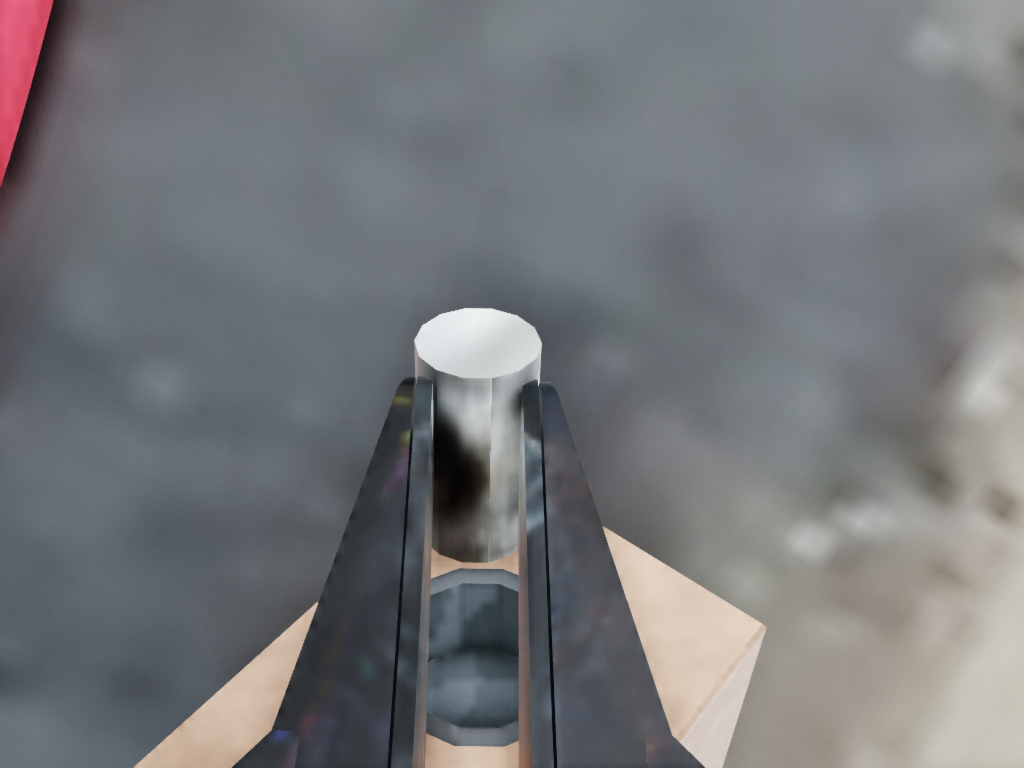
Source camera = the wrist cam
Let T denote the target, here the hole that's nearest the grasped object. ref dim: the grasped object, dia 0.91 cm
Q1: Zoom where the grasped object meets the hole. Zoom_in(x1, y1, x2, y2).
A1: zoom_in(220, 228, 760, 768)
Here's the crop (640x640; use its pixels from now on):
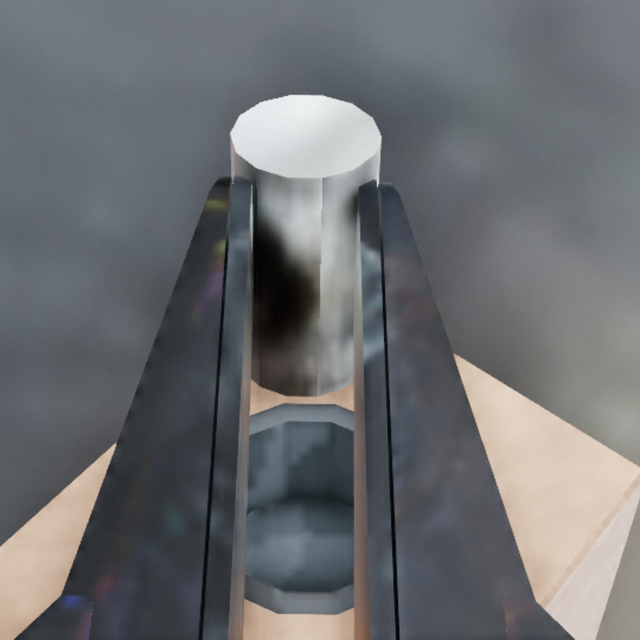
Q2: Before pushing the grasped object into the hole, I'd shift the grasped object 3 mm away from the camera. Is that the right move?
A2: Not yet. That move goes the wrong way. Tilt the grasped object's back end 9 degrees toward the camera, pivoting on its leading end. Move the grasped object 3 mm toward the camera. Then guide it straight in.
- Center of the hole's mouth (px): x=308, y=502
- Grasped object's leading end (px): x=303, y=350
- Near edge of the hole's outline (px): x=307, y=594
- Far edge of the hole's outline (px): x=309, y=419
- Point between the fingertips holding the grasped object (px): x=305, y=175
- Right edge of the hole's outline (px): x=409, y=503
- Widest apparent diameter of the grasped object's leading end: 132 px
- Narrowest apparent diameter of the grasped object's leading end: 89 px
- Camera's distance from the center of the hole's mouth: 10.6 cm
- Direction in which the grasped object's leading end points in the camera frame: [-0.03, 0.81, 0.59]
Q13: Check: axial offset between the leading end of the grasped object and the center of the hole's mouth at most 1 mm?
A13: No
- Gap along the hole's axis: 15 mm
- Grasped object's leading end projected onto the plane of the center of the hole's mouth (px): x=301, y=473
